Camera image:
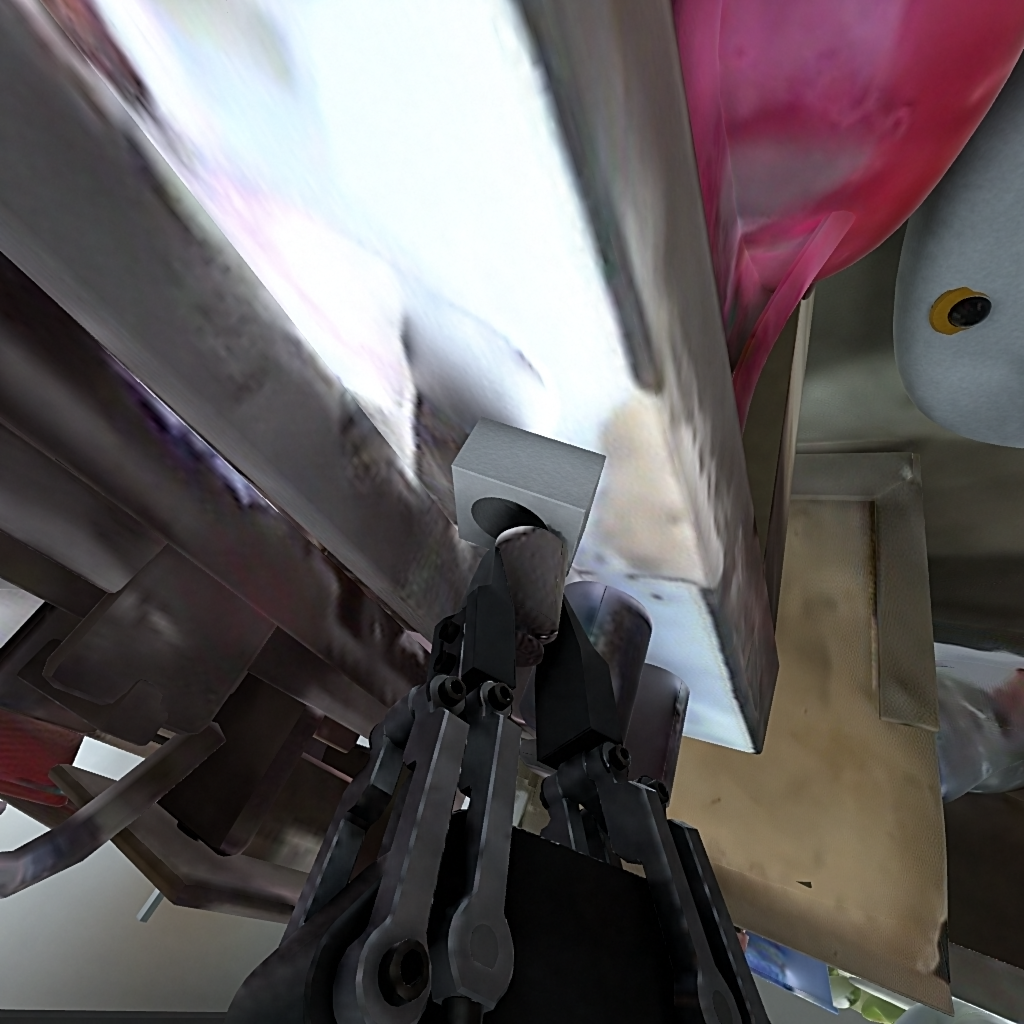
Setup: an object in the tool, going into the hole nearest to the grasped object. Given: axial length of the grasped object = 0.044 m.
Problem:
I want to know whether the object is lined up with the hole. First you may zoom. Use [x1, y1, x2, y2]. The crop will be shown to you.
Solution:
[420, 450, 670, 700]
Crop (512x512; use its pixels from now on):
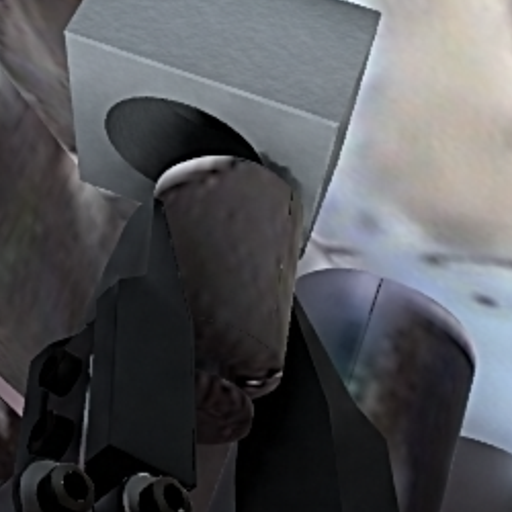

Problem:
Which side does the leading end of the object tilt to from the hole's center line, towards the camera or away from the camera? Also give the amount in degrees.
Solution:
Away, 9°

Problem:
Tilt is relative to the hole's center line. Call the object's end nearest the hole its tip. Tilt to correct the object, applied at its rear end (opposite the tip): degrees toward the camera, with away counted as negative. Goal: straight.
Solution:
-9°

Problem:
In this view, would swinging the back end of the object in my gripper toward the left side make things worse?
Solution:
No

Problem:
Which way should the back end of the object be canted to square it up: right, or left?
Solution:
It should be canted left.

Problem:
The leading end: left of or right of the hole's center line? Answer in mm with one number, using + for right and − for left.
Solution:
10.9

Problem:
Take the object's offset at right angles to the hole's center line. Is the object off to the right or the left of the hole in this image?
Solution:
The right

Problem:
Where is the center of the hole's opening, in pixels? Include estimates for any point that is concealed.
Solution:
[183, 152]

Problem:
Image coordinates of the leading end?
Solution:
[231, 195]

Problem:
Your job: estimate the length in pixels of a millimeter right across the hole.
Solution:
5.5

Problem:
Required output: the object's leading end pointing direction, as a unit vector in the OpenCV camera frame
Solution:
[0.19, -0.72, 0.66]

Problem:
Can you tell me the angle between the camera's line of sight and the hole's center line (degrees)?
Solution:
59°

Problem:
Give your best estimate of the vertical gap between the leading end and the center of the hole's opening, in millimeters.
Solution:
4.7 mm

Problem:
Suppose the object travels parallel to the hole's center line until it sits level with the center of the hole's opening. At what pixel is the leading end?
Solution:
[240, 174]

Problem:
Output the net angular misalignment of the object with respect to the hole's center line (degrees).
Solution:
12°
